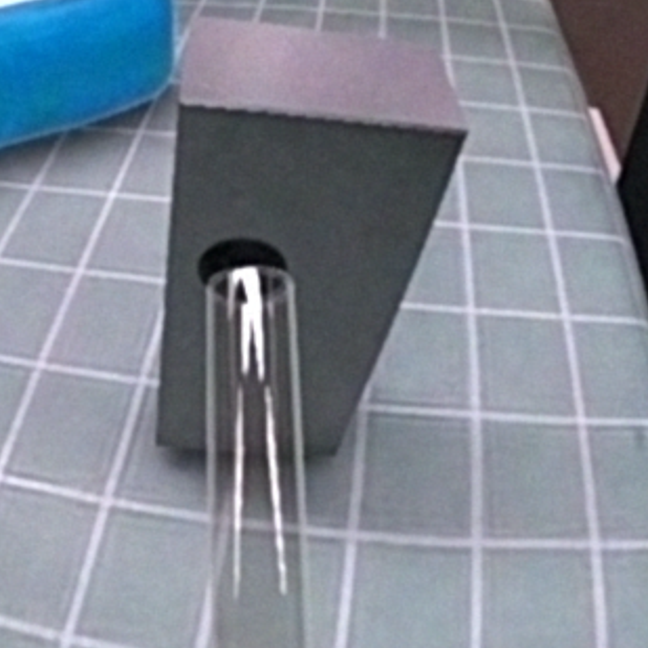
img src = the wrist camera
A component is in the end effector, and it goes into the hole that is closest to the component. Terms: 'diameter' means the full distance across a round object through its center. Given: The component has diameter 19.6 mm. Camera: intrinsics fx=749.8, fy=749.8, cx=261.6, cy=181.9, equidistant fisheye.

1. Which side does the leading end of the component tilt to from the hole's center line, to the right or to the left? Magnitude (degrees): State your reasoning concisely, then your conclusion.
Leading end at (250, 285)
50 mm back along its center line: (256, 508)
If it were straight, that would be at (251, 487)
The difference has a component of 5.5 px to the right
At about 5.26 px/mm, that's 5.5 / 5.26 = 1.0 mm
Its back end leans asin(1.0 / 50) = 1° that way, so its leading end points to the left
So: left, 1 deg

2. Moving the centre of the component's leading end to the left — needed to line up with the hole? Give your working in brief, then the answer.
Leading end at (250, 285), hole at (242, 270)
Gap along the axis ≈ 4.7 mm
Pushed straight in, it lands at (250, 270)
Its miss has a component of 8.4 px to the right
Scale that way ≈ 4.38 px/mm
Offset = 8.4 / 4.38 = 1.9 mm
So: yes

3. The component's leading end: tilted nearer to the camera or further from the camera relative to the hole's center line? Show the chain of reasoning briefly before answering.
If it were straight, the component would be seen about 48° from end-on
It's seen about 64° from end-on
Its back end leans 64 - 48 = 16° further from the camera, so its leading end points nearer to the camera
So: nearer

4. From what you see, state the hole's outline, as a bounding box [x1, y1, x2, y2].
[196, 237, 287, 299]

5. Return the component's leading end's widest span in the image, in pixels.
87 px

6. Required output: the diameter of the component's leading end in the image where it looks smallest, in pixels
38 px

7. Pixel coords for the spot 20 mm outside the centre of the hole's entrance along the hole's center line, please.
(241, 339)

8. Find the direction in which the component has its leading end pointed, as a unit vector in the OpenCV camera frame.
[-0.03, -0.83, 0.56]

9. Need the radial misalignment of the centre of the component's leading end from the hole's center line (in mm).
1.9 mm
